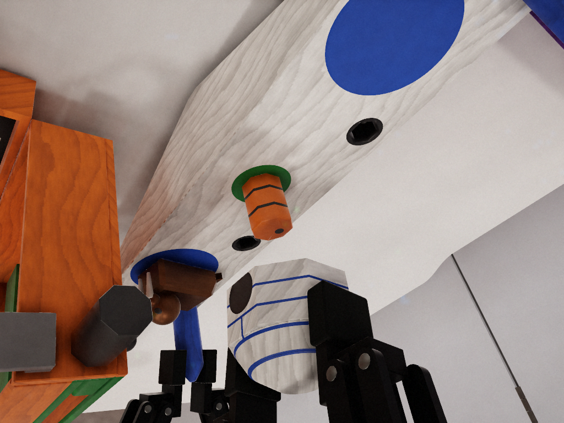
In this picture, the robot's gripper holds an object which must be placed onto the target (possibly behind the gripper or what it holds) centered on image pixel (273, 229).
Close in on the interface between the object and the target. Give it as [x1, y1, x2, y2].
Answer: [180, 183, 420, 423]
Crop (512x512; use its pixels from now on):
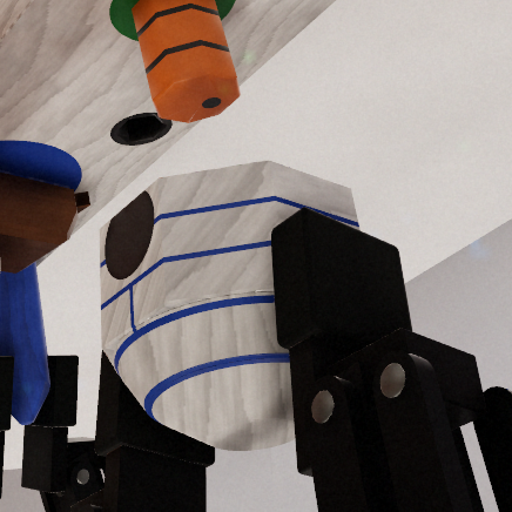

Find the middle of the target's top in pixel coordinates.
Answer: (198, 100)

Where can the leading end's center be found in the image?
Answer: (231, 232)

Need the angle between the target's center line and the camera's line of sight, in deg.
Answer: 59

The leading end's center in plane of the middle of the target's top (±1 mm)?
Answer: No

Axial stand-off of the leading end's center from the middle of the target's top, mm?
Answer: 26 mm

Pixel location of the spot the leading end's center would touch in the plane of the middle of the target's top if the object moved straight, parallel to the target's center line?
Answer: (195, 93)

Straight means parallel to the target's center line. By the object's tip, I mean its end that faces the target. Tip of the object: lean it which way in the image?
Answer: Left

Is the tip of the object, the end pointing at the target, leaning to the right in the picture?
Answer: Yes

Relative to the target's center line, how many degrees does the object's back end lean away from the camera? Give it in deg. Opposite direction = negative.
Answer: -7

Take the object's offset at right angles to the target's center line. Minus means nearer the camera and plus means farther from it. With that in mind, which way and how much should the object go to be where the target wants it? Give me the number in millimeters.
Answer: +2 mm
